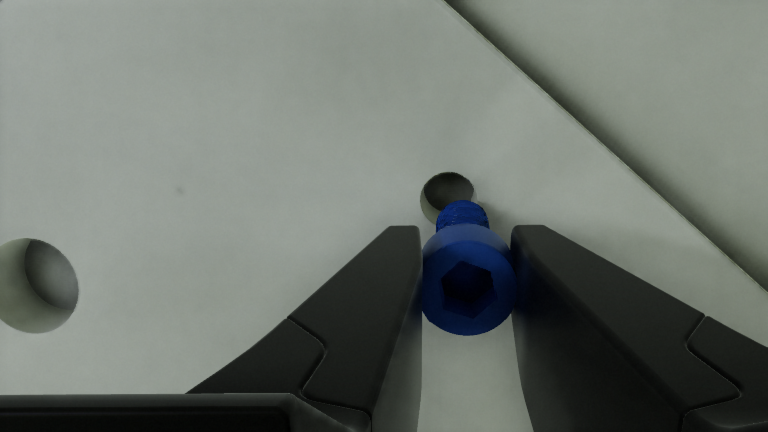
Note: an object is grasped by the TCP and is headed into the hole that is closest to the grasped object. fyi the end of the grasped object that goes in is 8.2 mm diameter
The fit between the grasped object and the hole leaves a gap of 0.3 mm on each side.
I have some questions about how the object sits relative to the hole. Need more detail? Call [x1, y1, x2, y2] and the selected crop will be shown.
[340, 150, 540, 350]
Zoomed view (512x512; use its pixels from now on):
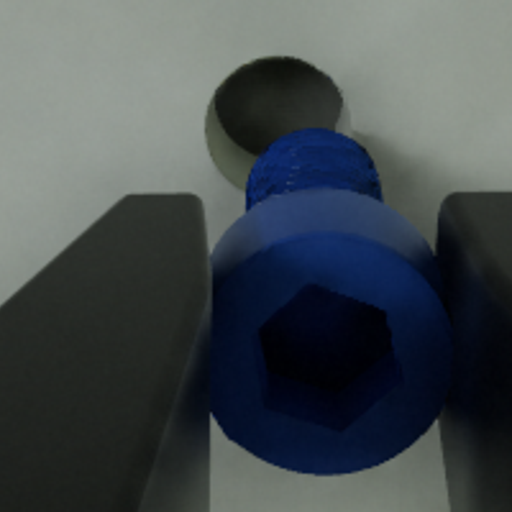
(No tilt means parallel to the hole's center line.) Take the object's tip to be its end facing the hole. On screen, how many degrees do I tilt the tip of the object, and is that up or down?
6.2°, down
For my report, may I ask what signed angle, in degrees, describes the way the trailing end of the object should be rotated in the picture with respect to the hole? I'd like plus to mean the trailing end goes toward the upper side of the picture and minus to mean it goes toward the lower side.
+6.2°
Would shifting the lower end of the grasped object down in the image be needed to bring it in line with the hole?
no
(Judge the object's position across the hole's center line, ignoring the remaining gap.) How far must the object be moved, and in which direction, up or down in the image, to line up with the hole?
3.3 mm up
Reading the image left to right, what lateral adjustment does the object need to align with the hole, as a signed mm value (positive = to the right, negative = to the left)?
-2.2 mm
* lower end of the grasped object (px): (313, 188)
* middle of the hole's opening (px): (277, 128)
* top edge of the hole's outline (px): (278, 57)
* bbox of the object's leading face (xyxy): [246, 124, 380, 252]
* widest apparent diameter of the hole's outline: 143 px
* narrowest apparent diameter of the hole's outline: 139 px
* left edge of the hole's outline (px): (206, 127)
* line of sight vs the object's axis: 17.2 degrees
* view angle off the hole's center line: 9.3 degrees
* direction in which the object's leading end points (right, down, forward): [0.07, -0.29, 0.96]
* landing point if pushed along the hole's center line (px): (312, 180)
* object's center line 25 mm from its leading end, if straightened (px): (320, 283)
